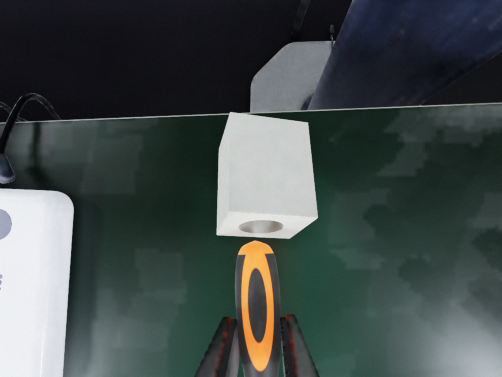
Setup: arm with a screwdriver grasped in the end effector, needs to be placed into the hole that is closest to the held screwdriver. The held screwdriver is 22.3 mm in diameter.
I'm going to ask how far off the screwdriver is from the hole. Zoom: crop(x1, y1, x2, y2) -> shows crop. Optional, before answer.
crop(150, 147, 380, 377)
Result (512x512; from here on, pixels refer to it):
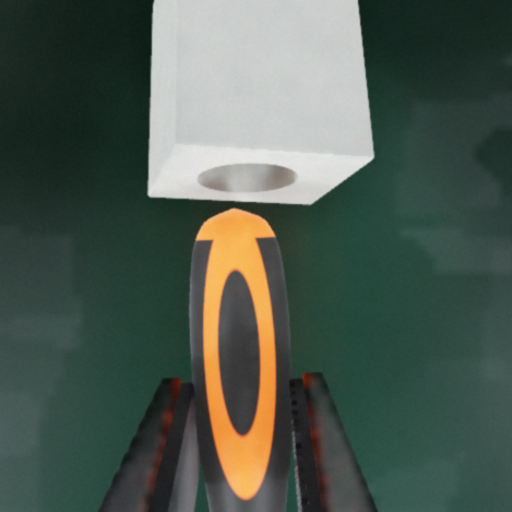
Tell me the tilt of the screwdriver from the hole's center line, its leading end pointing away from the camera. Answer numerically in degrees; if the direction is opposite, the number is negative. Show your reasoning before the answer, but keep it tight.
If it were straight, the screwdriver would be seen about 76° from end-on
It's seen about 88° from end-on
Its tail end leans 88 - 76 = 12° away from the camera, so its leading end points toward the camera
Answer: -12
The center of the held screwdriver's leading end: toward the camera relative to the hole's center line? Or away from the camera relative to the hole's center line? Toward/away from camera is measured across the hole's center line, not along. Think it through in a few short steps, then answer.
Leading end at [234, 208], hole at [247, 178]
Gap along the axis ≈ 6.1 mm
Pushed straight in, it lands at [233, 182]
Its miss has a component of 3.4 px away from the camera
Scale that way ≈ 1.23 px/mm
Offset = 3.4 / 1.23 = 2.8 mm
Answer: away
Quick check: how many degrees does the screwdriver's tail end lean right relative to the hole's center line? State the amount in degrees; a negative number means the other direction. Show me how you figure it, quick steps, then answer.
Leading end at [234, 208]
50 mm back along its center line: [244, 439]
If it were straight, that would be at [239, 448]
The difference has a component of 4.8 px right
At about 4.74 px/mm, that's 4.8 / 4.74 = 1.0 mm
Its tail end leans asin(1.0 / 50) = 1° that way, so its leading end points left
Answer: 1
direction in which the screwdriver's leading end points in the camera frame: [-0.04, -0.98, 0.20]
